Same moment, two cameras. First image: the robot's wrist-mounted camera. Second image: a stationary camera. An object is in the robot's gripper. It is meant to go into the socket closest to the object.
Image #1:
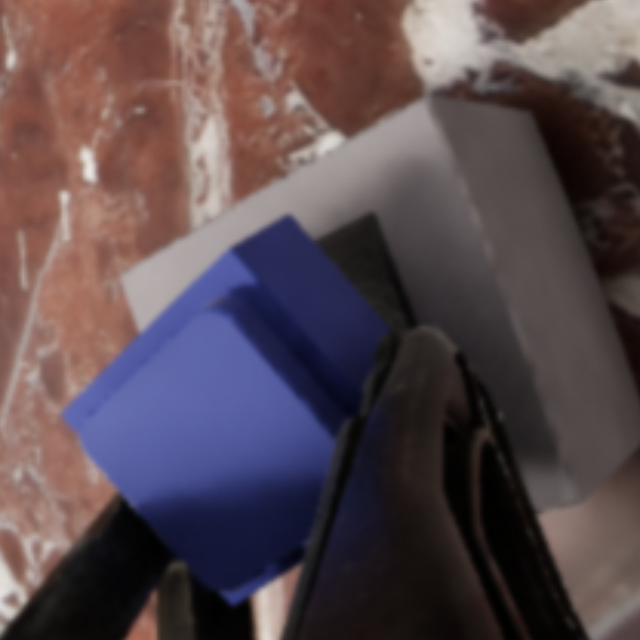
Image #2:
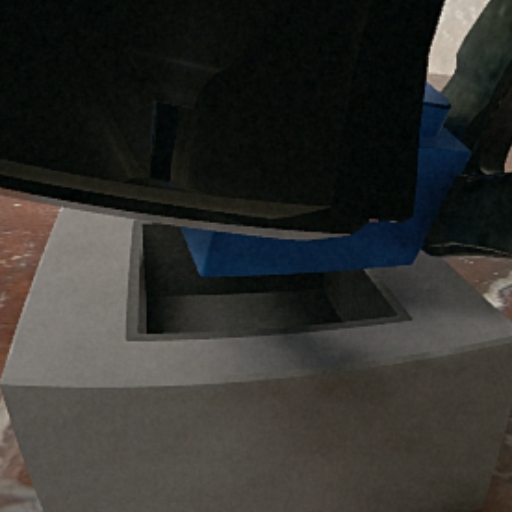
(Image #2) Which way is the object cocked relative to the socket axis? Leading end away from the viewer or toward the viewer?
away
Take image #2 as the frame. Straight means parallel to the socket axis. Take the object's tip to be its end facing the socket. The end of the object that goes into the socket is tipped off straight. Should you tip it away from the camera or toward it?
toward
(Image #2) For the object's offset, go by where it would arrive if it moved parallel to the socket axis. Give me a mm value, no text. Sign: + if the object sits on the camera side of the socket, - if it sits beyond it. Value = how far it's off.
-1.5
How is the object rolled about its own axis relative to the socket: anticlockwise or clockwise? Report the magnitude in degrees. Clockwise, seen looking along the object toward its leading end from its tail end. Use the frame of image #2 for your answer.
anticlockwise, 15 deg
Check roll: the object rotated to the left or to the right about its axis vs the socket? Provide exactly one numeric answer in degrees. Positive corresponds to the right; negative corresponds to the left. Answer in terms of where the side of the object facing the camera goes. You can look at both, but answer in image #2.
15
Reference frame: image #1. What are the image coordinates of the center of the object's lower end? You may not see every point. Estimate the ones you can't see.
[286, 383]
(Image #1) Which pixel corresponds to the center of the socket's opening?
[319, 380]
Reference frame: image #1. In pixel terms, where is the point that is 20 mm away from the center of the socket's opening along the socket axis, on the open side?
[227, 412]
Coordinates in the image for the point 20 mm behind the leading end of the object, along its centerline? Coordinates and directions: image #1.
[228, 447]
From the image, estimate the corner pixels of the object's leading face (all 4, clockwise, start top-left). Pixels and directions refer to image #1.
[131, 360], [289, 211], [458, 408], [283, 531]
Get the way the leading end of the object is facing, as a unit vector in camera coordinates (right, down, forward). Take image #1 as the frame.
[0.34, -0.37, 0.86]
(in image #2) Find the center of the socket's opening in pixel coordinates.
[251, 266]
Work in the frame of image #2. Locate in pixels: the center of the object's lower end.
[271, 197]
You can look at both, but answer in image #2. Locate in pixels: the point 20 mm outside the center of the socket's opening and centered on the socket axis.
[255, 136]
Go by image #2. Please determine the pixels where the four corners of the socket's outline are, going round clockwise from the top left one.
[141, 223], [327, 220], [398, 315], [137, 334]
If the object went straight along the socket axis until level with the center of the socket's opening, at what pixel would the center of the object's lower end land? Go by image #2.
[268, 263]
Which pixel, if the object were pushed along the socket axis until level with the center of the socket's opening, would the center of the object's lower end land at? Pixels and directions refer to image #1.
[332, 367]
